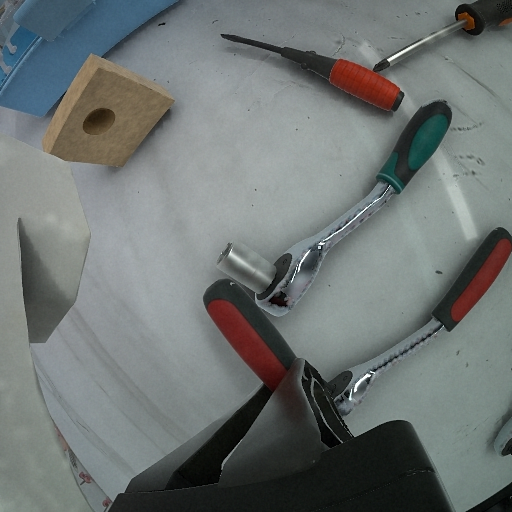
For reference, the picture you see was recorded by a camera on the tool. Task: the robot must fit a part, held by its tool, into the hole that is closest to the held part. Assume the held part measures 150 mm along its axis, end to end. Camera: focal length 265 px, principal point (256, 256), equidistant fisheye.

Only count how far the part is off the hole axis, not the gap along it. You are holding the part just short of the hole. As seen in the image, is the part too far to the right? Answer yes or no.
Yes
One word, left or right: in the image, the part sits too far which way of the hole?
right
